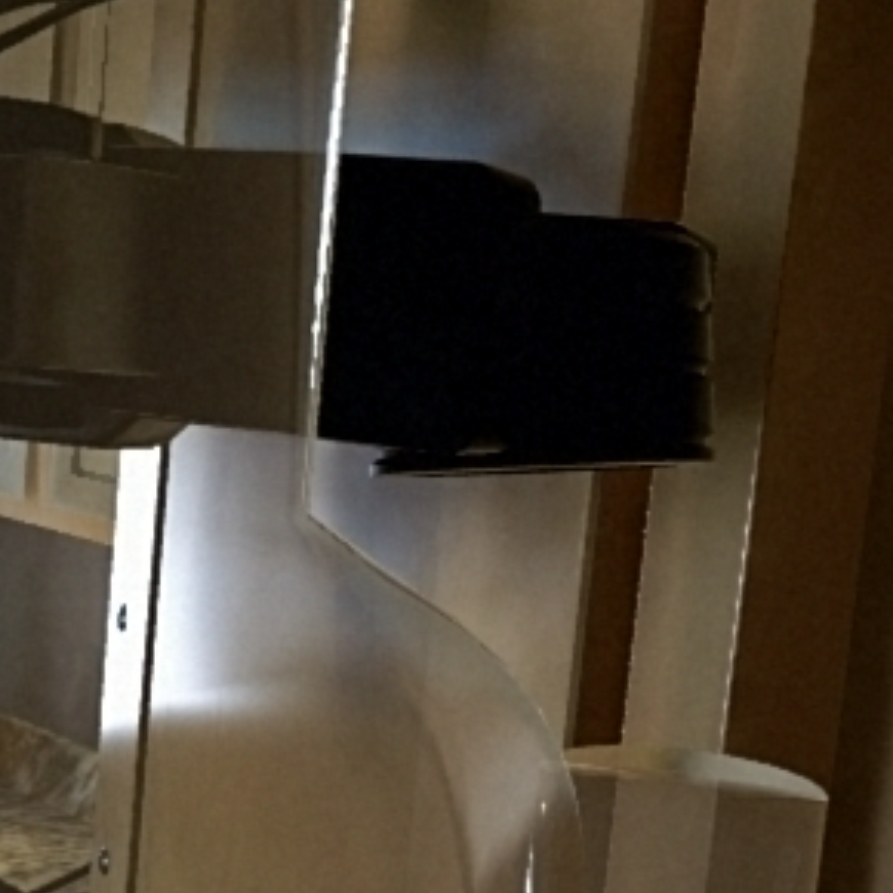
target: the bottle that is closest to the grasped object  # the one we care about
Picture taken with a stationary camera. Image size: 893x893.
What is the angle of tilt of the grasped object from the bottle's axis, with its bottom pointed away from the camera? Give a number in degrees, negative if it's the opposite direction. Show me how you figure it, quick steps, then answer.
If it were straight, the grasped object would be seen about 87° from end-on
It's seen about 91° from end-on
Its top leans 91 - 87 = 4° away from the camera, so its bottom points toward the camera
Answer: -4
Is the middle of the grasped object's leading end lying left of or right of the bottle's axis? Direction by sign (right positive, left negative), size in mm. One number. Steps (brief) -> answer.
Bottom at x=545, y=471, bottle at x=683, y=780
Gap along the axis ≈ 24.8 mm
Pushed straight on, it lands at x=516, y=750
Its miss has a component of 168.9 px left
Scale that way ≈ 11.48 px/mm
Offset = 168.9 / 11.48 = 14.7 mm
Answer: -14.7
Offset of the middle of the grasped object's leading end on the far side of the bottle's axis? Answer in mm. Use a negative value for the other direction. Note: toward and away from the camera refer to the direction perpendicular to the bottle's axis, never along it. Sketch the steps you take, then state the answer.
Bottom at x=545, y=471, bottle at x=683, y=780
Gap along the axis ≈ 24.8 mm
Pushed straight on, it lands at x=516, y=750
Its miss has a component of 12.1 px away from the camera
Scale that way ≈ 2.63 px/mm
Offset = 12.1 / 2.63 = 4.6 mm
Answer: 4.6
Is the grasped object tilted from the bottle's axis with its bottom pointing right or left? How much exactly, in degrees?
right, 9°
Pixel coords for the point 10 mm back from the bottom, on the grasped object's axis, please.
x=539, y=354
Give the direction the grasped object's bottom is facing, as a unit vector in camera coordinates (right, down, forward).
[0.04, 1.00, 0.07]
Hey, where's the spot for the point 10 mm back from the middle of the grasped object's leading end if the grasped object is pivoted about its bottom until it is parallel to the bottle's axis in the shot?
x=557, y=355
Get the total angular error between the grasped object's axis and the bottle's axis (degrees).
10°
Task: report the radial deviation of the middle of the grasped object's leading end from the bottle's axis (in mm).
15.4 mm
